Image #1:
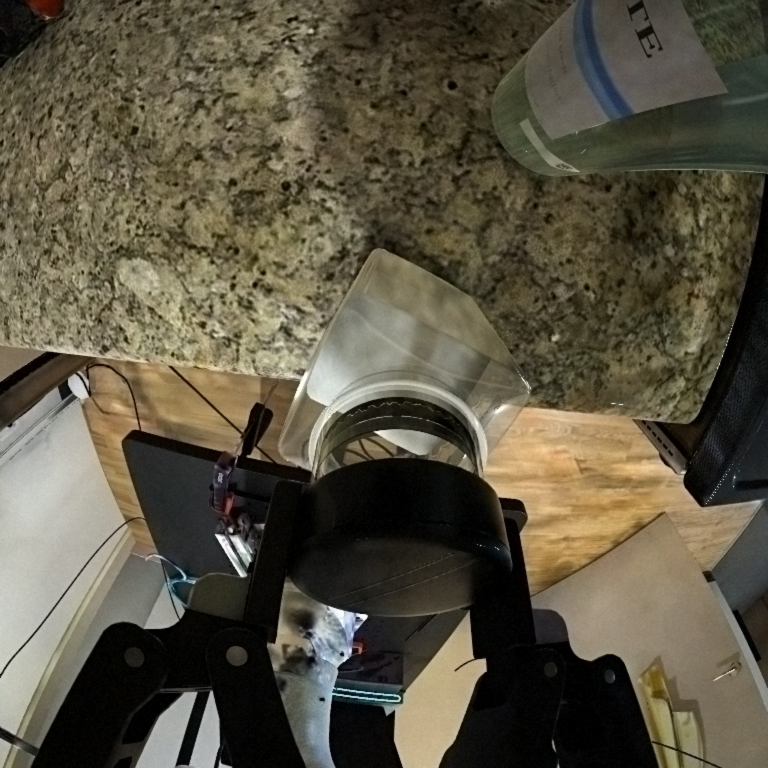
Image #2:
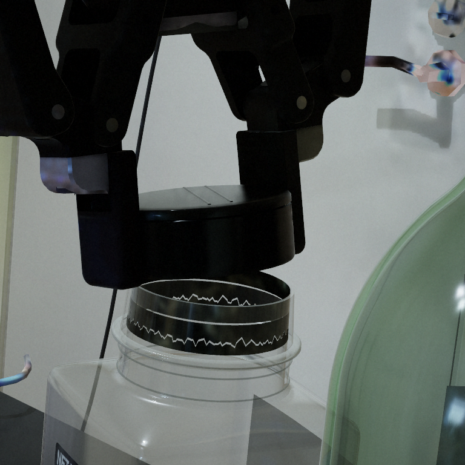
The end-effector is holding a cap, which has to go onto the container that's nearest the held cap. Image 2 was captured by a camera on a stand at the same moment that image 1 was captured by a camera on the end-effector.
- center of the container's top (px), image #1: [397, 497]
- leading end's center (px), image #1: [399, 521]
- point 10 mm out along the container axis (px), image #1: [396, 525]
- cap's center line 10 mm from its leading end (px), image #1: [399, 554]
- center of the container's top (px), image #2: [211, 282]
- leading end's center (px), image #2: [201, 262]
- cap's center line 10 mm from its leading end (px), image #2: [198, 228]
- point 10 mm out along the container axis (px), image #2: [215, 249]
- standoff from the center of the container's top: 0.5 cm
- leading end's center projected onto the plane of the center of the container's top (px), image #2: [199, 279]
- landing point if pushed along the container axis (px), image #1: [399, 507]
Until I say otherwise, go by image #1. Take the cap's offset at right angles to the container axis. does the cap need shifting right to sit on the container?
no
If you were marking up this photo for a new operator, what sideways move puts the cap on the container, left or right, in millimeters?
Left, 1 mm
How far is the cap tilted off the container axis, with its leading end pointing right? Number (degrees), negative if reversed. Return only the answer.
-1
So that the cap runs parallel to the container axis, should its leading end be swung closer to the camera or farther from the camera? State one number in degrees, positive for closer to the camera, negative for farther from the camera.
-11
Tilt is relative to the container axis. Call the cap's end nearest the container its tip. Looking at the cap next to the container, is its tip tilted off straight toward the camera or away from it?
Its tip is tilted off toward the camera.
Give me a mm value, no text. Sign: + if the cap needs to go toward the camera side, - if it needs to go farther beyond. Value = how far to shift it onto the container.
4
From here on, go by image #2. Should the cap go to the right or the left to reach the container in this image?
The right
